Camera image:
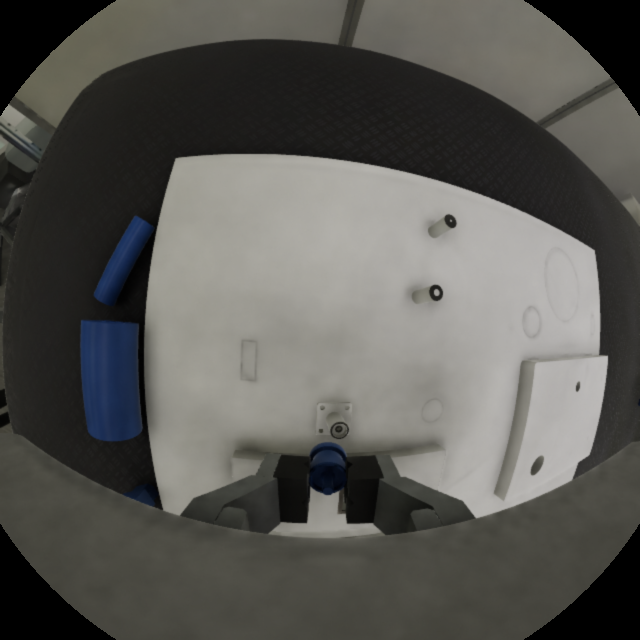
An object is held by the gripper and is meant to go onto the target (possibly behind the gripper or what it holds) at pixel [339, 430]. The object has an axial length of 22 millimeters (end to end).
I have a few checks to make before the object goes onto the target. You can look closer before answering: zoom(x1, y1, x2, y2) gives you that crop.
zoom(270, 410, 370, 510)
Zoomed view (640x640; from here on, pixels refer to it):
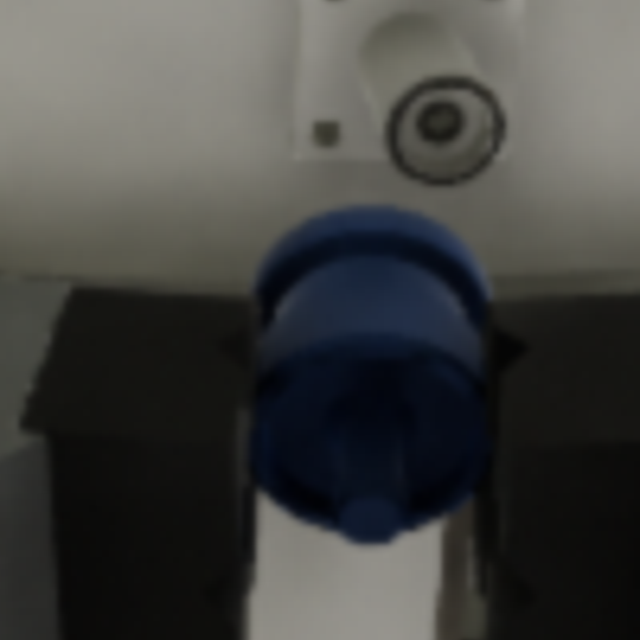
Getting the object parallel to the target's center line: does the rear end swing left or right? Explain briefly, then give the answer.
Leading end at x=369, y=307
20 mm back along its center line: x=370, y=495
If it were straight, that would be at x=427, y=489
The difference has a component of 55.4 px left
At about 20.45 px/mm, that's 55.4 / 20.45 = 2.7 mm
Its rear end leans asin(2.7 / 20) = 8° that way, so its leading end points right
Answer: Right
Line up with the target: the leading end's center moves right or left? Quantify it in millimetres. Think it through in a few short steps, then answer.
Leading end at x=369, y=307, target at x=446, y=133
Gap along the axis ≈ 17.2 mm
Pushed straight on, it lands at x=334, y=192
Its miss has a component of 126.3 px left
Scale that way ≈ 14.51 px/mm
Offset = 126.3 / 14.51 = 8.7 mm
Answer: Right, 8.7 mm
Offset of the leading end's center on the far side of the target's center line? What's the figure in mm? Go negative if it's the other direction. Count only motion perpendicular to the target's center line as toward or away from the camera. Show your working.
Leading end at x=369, y=307, target at x=446, y=133
Gap along the axis ≈ 17.2 mm
Pushed straight on, it lands at x=334, y=192
Its miss has a component of 14.8 px to the far side
Scale that way ≈ 12.76 px/mm
Offset = 14.8 / 12.76 = 1.2 mm
Answer: 1.2
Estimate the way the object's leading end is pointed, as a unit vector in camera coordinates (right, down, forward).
[0.03, 0.02, 1.00]
